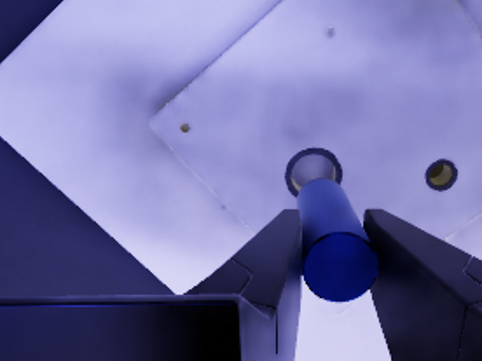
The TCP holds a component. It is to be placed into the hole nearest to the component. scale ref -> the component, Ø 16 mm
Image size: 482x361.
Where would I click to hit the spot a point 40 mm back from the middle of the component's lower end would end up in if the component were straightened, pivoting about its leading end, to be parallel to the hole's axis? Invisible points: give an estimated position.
(338, 267)

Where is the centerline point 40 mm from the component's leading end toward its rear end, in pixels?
(335, 250)

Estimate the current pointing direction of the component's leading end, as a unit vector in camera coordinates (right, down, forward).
[-0.03, -0.22, 0.97]

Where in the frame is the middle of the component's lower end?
(321, 202)

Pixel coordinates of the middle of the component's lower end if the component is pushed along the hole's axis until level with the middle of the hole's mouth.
(314, 171)

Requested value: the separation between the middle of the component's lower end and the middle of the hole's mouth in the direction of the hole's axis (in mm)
30.4 mm

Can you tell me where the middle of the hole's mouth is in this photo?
(313, 175)

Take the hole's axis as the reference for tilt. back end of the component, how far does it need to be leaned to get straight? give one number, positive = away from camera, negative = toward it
+6°

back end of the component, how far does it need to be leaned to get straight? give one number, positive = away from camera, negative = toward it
+6°

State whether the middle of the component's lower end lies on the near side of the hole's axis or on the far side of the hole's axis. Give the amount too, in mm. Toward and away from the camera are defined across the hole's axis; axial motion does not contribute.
Near side, 1.6 mm

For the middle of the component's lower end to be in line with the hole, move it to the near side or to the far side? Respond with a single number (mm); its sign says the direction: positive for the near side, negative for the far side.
-1.6
